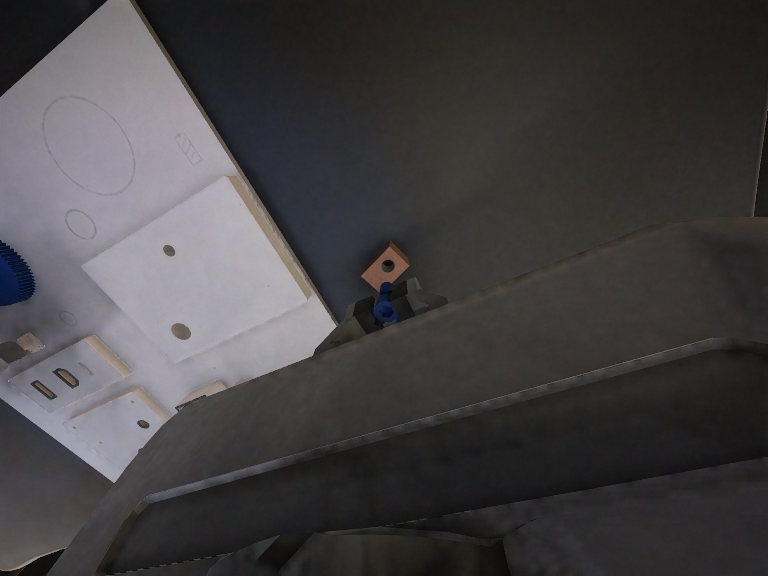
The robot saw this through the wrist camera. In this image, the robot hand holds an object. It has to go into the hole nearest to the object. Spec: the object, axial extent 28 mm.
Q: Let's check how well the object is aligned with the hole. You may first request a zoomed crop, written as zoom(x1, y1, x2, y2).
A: zoom(320, 240, 420, 340)
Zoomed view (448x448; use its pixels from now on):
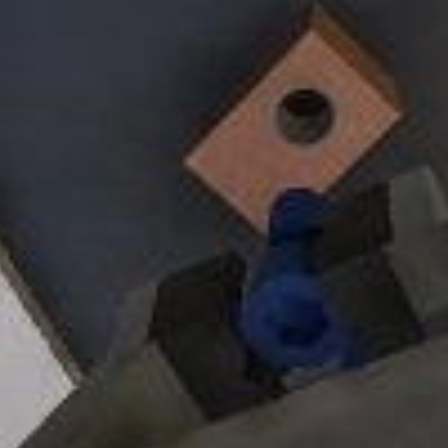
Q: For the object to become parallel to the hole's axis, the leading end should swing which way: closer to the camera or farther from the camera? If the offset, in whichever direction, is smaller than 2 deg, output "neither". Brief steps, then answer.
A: If it were straight, the object would be seen about 21° from end-on
It's seen about 27° from end-on
Its rear end leans 27 - 21 = 6° farther from the camera, so its leading end points closer to the camera
=> Farther
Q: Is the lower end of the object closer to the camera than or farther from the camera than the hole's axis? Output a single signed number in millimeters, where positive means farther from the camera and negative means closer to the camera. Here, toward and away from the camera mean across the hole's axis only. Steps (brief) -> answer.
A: Leading end at [299, 212], hole at [304, 117]
Gap along the axis ≈ 35.6 mm
Pushed straight in, it lands at [303, 136]
Its miss has a component of 19.0 px farther from the camera
Scale that way ≈ 5.74 px/mm
Offset = 19.0 / 5.74 = 3.3 mm
=> 3.3
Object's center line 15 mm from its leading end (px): [296, 267]
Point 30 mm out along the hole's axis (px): [301, 176]
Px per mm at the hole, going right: 6.0
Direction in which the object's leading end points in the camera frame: [0.04, -0.46, 0.89]
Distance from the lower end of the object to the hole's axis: 3.3 mm
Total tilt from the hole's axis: 6 deg
